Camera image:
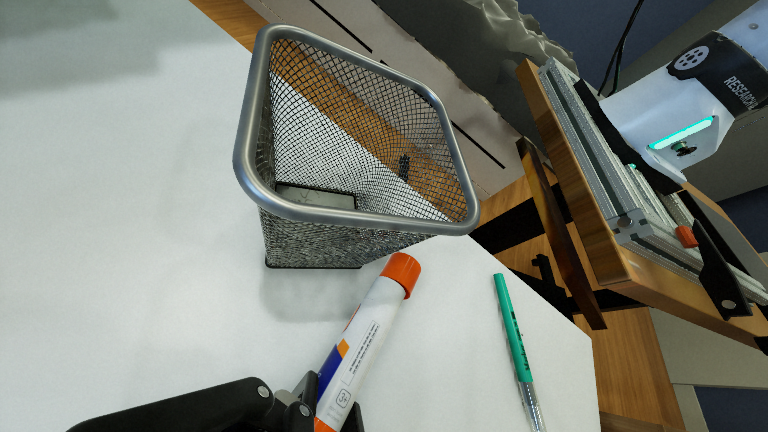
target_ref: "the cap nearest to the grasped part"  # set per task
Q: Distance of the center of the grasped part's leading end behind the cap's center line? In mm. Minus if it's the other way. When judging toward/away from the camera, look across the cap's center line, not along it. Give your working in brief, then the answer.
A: Leading end at (390, 287), cap at (393, 288)
Gap along the axis ≈ 0.6 mm
Pushed straight in, it lands at (390, 286)
Its miss has a component of 0.4 px toward the viewer
Scale that way ≈ 0.62 px/mm
Offset = 0.4 / 0.62 = 0.6 mm
=> -0.6
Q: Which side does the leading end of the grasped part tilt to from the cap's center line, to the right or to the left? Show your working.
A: Leading end at (390, 287)
50 mm back along its center line: (353, 353)
If it were straight, that would be at (355, 355)
The difference has a component of 2.5 px to the left
At about 1.67 px/mm, that's 2.5 / 1.67 = 1.5 mm
Its rear end leans asin(1.5 / 50) = 2° that way, so its leading end points to the right
=> right
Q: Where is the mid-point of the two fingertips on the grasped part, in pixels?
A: (321, 404)
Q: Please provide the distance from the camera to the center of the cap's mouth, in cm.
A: 18.8 cm
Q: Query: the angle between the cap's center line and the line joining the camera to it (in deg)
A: 64
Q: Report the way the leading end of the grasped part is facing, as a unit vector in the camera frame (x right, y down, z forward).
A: [0.46, -0.62, 0.63]
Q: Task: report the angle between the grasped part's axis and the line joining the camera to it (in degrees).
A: 64
